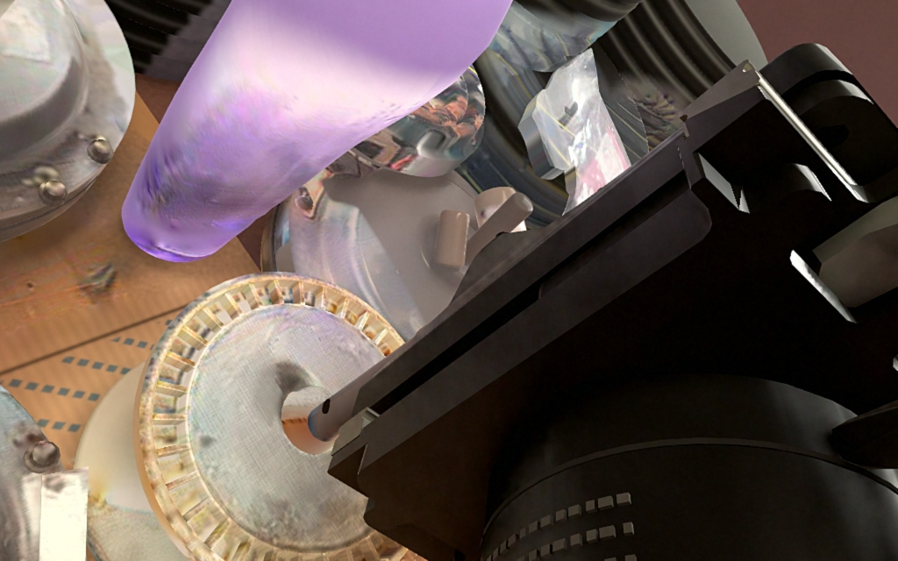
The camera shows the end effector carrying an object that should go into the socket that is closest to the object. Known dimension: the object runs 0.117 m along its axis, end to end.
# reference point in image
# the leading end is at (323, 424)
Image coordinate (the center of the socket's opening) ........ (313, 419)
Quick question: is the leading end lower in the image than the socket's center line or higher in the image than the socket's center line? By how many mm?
lower, 3.6 mm

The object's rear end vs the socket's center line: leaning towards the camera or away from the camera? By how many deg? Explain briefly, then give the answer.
If it were straight, the object would be seen about 34° from end-on
It's seen about 36° from end-on
Its rear end leans 36 - 34 = 2° away from the camera, so its leading end points towards the camera
Answer: away, 2°

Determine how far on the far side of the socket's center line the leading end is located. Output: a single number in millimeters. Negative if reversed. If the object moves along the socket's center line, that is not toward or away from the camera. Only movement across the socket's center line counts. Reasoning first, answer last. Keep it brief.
Leading end at (323, 424), socket at (313, 419)
Gap along the axis ≈ 3.2 mm
Pushed straight in, it lands at (319, 426)
Its miss has a component of 1.4 px away from the camera
Scale that way ≈ 2.23 px/mm
Offset = 1.4 / 2.23 = 0.6 mm
Answer: 0.6

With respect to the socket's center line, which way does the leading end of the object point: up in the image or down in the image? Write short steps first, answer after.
Leading end at (323, 424)
10 mm back along its center line: (337, 415)
If it were straight, that would be at (337, 417)
The difference has a component of 1.7 px up in the image
At about 2.69 px/mm, that's 1.7 / 2.69 = 0.6 mm
Its rear end leans asin(0.6 / 10) = 3° that way, so its leading end points down in the image
Answer: down

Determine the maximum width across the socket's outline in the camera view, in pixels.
71 px

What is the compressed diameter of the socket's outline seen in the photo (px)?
61 px

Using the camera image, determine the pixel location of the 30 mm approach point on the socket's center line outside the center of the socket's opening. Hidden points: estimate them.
(356, 395)

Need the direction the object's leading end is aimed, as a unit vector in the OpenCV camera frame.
[-0.62, 0.48, 0.61]
